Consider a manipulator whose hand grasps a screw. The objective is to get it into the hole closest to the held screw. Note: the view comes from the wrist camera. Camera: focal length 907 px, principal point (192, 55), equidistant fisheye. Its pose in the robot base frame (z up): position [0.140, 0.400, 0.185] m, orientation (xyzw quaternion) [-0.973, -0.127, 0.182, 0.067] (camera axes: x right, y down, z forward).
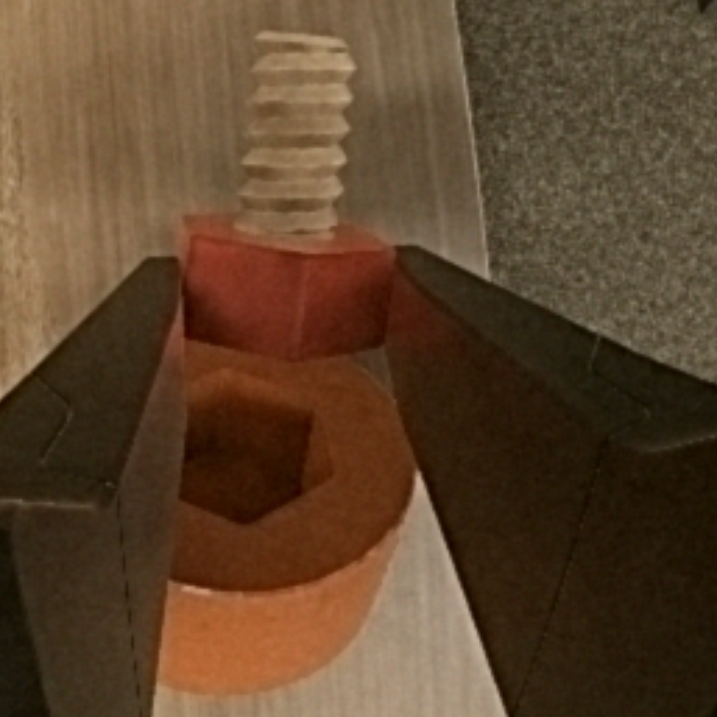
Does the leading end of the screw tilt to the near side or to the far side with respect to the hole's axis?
Near side
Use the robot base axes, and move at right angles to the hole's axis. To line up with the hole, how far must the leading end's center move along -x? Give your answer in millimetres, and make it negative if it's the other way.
6.2
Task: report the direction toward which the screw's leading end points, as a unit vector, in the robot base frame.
[0.13, -0.98, -0.13]
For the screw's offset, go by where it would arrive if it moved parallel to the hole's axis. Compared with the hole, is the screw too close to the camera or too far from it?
Too close
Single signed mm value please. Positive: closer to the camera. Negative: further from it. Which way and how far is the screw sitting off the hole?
10.9
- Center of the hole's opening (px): (234, 440)
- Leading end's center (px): (273, 328)
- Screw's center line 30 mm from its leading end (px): (301, 80)
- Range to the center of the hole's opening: 14.2 cm
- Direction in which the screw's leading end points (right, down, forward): [-0.10, 0.99, -0.01]
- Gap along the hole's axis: 33.7 mm
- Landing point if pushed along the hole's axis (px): (248, 497)
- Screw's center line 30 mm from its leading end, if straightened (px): (302, 109)
